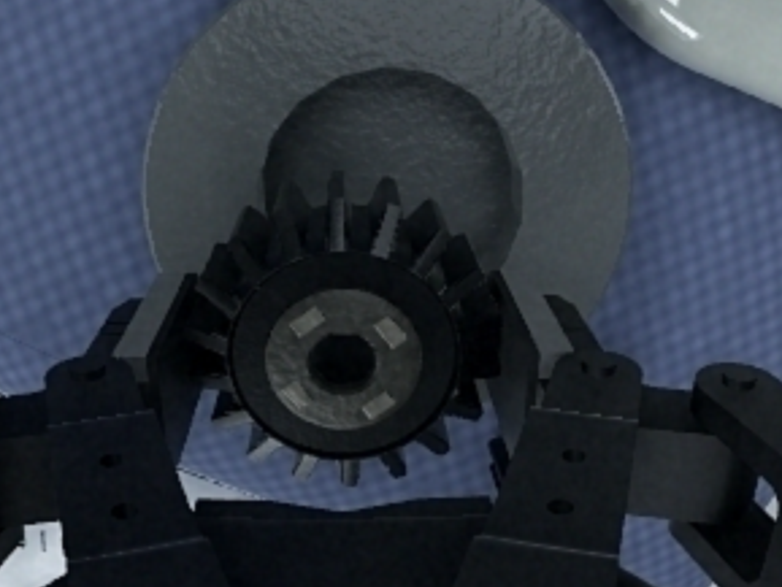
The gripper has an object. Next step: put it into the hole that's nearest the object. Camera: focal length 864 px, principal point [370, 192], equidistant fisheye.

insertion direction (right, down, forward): [-0.02, -0.24, 0.97]
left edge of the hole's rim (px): [256, 210]
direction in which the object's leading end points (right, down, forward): [-0.03, -0.25, 0.97]
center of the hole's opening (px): [390, 202]
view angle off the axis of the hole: 15°
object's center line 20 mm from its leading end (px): [343, 356]
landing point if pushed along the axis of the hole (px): [344, 270]
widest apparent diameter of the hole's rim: 268 px
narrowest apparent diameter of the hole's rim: 256 px
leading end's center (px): [343, 309]

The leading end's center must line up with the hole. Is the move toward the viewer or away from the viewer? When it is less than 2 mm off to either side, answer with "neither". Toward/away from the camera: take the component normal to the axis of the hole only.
toward

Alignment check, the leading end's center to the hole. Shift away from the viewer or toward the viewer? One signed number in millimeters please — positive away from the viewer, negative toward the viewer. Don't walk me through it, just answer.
-13.9
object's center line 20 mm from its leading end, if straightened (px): [342, 355]
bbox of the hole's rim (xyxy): [257, 66, 522, 327]
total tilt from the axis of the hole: 1°
